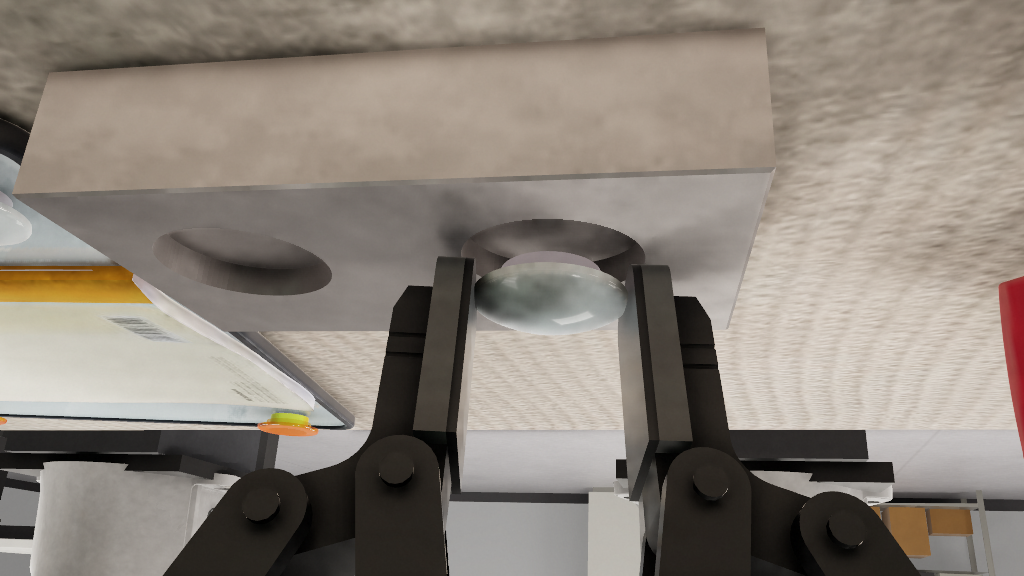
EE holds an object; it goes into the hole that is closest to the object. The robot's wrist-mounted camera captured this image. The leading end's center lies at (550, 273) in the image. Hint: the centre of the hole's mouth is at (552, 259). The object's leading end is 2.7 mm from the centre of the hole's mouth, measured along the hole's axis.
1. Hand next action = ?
Swing the object's back end 3 degrees away from the camera, pivoting on its leading end. Then slide it straight in.
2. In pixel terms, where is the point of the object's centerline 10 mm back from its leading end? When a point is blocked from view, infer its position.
(549, 322)
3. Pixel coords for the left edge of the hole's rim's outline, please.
(461, 256)
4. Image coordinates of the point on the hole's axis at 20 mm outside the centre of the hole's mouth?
(549, 360)
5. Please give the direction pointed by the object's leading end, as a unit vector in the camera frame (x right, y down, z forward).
[0.05, -0.91, 0.41]
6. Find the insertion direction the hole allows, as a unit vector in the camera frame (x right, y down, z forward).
[0.05, -0.93, 0.36]
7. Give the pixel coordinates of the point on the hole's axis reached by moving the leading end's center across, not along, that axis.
(552, 272)
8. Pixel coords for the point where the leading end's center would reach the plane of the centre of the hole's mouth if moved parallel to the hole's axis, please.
(551, 261)
